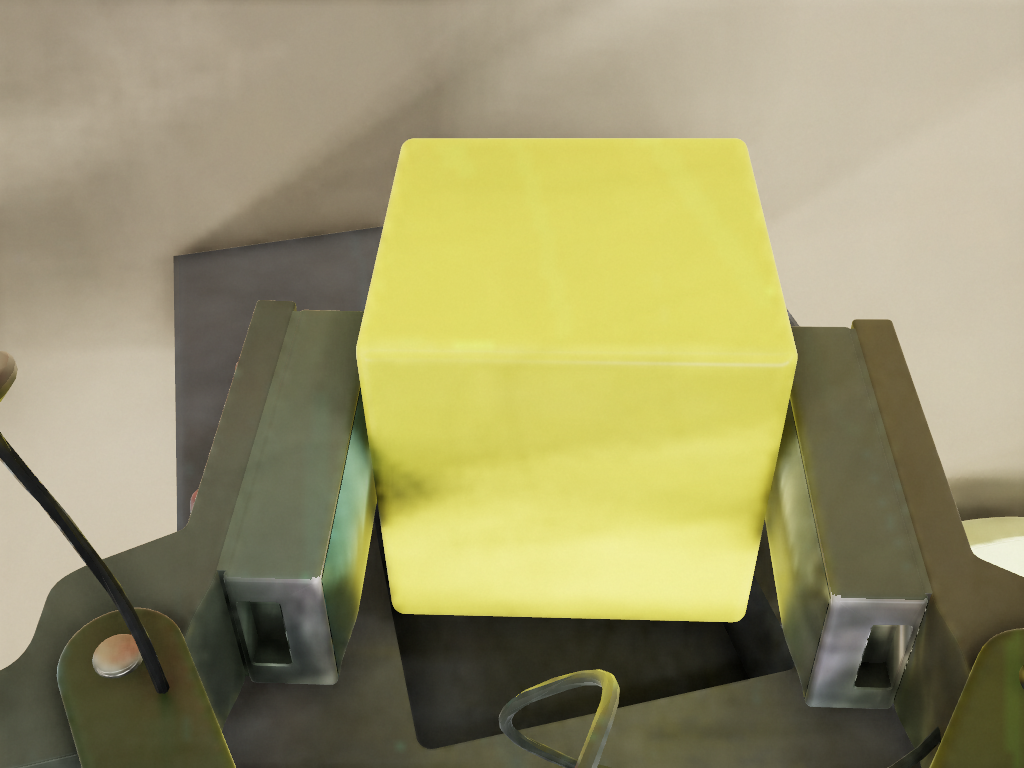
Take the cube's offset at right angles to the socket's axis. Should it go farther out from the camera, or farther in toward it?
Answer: Farther in toward the camera, 10 mm.
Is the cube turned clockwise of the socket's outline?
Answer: Yes.
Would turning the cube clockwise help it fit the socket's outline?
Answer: No.
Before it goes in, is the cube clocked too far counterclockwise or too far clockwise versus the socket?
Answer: clockwise
